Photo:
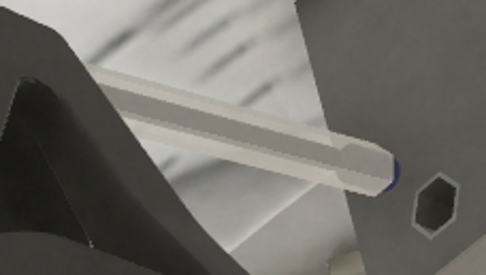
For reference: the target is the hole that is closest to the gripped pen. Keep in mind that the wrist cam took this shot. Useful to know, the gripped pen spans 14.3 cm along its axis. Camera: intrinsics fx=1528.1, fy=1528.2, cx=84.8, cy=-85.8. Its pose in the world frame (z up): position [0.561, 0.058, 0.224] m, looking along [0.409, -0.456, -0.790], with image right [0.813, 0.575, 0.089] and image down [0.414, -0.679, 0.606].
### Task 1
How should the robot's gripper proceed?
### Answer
Swing the gripped pen's tail end 7° toward the top of the picture and 10° away from the viewer, pivoting on its leading end. Shift the gripped pen 1.2 mm toward the bottom of the picture and 1.8 mm toward the viewer. Then push it straight in.
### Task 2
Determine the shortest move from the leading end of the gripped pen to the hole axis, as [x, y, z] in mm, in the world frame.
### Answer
[0.0, 0.1, 2.2]
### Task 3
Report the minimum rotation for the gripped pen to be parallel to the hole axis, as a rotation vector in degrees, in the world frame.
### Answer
[0, -12, 0]
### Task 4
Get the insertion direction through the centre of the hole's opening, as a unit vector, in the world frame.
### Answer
[1.00, 0.00, 0.00]
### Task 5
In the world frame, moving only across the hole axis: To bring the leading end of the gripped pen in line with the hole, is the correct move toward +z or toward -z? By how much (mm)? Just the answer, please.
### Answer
2.2 mm +z
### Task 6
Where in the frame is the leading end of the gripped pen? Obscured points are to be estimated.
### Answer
x=385, y=173
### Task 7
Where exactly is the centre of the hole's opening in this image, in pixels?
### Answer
x=435, y=205
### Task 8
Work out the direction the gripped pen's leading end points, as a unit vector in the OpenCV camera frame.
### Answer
[0.78, 0.27, 0.57]
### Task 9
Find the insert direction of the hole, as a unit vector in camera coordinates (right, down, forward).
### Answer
[0.81, 0.41, 0.41]
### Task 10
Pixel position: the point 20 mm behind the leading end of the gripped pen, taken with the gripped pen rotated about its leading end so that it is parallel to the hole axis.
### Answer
x=282, y=124
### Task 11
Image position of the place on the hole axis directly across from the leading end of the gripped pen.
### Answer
x=389, y=184
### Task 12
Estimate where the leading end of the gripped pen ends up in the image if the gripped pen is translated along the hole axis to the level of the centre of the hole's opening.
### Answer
x=431, y=194
